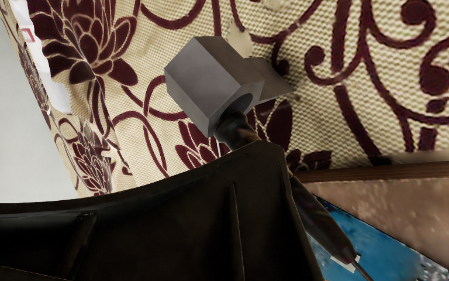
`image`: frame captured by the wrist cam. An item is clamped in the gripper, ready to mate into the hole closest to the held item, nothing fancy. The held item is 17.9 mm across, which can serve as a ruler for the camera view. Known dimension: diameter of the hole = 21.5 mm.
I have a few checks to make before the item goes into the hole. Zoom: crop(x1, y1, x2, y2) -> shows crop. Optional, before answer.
crop(160, 80, 340, 260)
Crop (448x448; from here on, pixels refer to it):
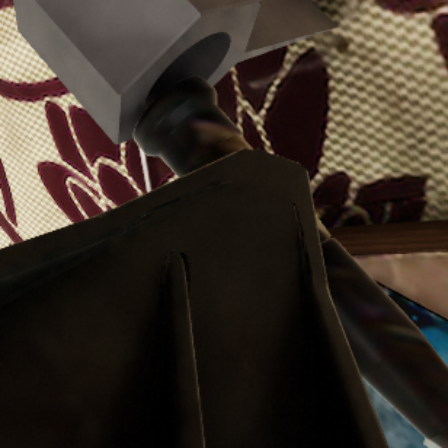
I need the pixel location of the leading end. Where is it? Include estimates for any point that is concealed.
(167, 107)
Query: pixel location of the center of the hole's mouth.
(188, 74)
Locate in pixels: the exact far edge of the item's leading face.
(177, 117)
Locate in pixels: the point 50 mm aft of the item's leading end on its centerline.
(353, 312)
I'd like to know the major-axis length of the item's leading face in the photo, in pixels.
93 px
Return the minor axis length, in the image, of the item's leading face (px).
29 px
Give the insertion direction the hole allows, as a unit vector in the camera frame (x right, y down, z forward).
[-0.63, -0.72, 0.28]
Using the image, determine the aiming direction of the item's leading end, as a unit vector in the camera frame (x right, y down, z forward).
[-0.64, -0.72, 0.28]
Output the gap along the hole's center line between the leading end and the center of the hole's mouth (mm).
2 mm
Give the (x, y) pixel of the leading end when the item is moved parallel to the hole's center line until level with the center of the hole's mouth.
(160, 99)
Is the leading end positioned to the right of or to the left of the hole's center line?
Left
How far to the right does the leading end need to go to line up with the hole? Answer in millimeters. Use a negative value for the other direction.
7
